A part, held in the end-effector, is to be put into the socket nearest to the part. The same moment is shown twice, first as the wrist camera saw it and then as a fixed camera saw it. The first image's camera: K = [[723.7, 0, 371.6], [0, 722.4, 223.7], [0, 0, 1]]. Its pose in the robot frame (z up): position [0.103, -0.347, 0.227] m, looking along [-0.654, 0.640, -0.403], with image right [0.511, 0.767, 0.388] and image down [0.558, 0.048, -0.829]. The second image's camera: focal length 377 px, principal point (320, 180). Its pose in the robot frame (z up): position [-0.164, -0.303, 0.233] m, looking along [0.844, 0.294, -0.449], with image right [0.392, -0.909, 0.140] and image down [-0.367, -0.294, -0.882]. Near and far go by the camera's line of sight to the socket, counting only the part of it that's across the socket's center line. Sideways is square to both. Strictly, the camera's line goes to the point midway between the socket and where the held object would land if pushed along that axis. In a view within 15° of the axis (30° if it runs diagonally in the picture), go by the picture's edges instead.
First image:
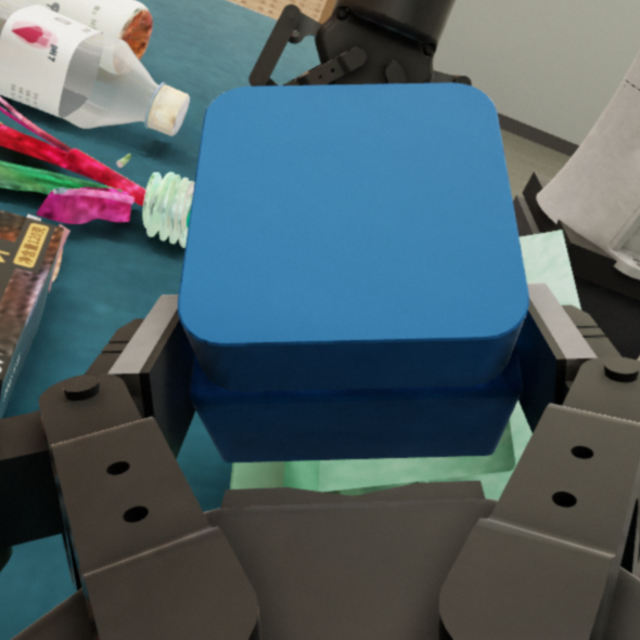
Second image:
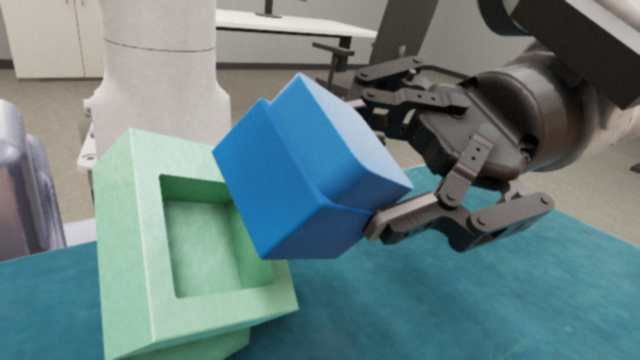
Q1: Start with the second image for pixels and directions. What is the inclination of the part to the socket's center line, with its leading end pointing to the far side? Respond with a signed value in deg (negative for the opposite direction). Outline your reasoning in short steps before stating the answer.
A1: If it were straight, the part would be seen about 51° from end-on
It's seen about 63° from end-on
Its rear end leans 63 - 51 = 12° to the far side, so its leading end points to the near side
=> -12

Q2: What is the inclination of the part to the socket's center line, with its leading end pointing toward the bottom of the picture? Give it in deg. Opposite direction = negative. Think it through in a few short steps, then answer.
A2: Leading end at (277, 207)
50 mm back along its center line: (344, 146)
If it were straight, that would be at (349, 166)
The difference has a component of 19.9 px toward the top of the picture
At about 2.08 px/mm, that's 19.9 / 2.08 = 9.6 mm
Its rear end leans asin(9.6 / 50) = 11° that way, so its leading end points toward the bottom of the picture
=> 11

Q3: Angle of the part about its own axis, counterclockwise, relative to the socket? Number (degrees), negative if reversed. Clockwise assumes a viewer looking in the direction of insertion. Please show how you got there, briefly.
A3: Across its leading end, its midline runs from (254, 162) to (304, 259)
Matched to the socket, that would run from (254, 163) to (304, 259)
So it's rolled about 0°
=> 0

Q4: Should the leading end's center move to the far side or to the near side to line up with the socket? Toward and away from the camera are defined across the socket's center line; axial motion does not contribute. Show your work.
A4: The second image: leading end at (277, 207), socket at (221, 232)
The first image: leading end at (356, 334), socket at (392, 376)
Let g be the gap along the axis, d the offset away from the second image's camera, and s the offset downward in the second image
s ≈ 3.9 mm
In the second image it looks 31.7 mm out along the axis: 0.66 g + 0.75 d - 0.01 s = 31.7
In the first image it looks 13.7 mm out along the axis: 0.52 g - 0.85 d - 0.04 s = 13.7
Solving: g = 39.3 mm, d = 7.7 mm
=> Near side

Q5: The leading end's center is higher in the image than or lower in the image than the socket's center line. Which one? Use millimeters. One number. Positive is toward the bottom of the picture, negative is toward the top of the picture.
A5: 3.9

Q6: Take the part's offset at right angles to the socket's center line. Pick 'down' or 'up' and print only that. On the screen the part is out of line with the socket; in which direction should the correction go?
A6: up
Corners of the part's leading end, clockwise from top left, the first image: (241, 234), (468, 229), (496, 455), (220, 463)
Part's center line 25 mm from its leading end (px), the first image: (355, 286)
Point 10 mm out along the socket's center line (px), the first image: (384, 360)
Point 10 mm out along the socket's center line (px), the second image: (231, 226)
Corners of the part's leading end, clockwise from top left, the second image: (210, 150), (289, 173), (337, 259), (259, 260)
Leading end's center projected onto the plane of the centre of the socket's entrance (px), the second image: (232, 233)
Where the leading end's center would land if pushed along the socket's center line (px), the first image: (392, 401)
